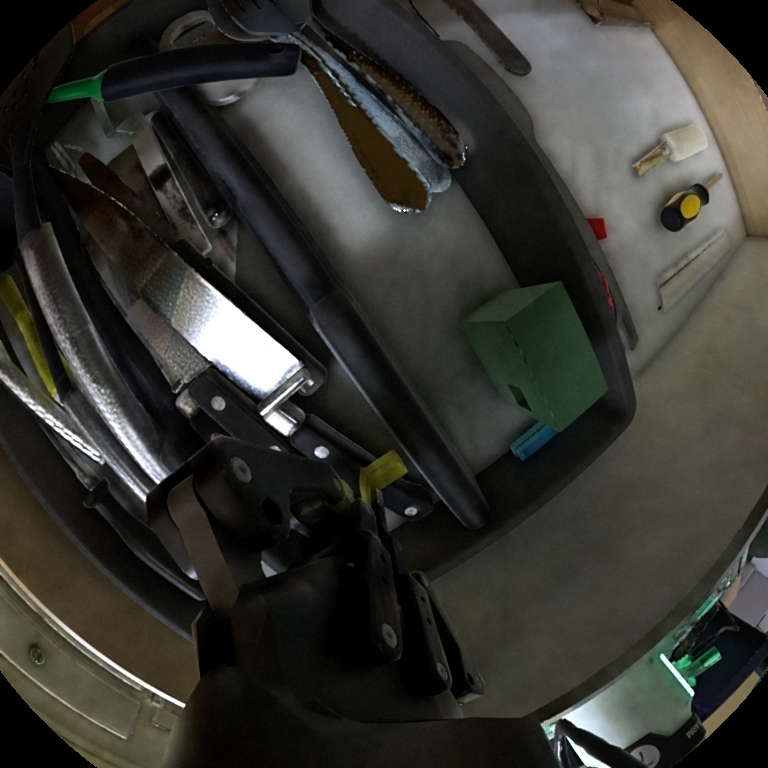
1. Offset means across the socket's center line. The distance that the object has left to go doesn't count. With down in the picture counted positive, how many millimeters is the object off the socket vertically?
-8.4 mm
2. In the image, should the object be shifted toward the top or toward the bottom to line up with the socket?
Toward the bottom
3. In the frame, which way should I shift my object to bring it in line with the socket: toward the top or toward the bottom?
bottom
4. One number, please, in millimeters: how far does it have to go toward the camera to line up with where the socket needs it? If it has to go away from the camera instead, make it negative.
-4.8 mm
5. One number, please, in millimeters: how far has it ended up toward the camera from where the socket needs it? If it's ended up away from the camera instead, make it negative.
+4.8 mm
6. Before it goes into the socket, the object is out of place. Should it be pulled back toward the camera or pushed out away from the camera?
Pushed out
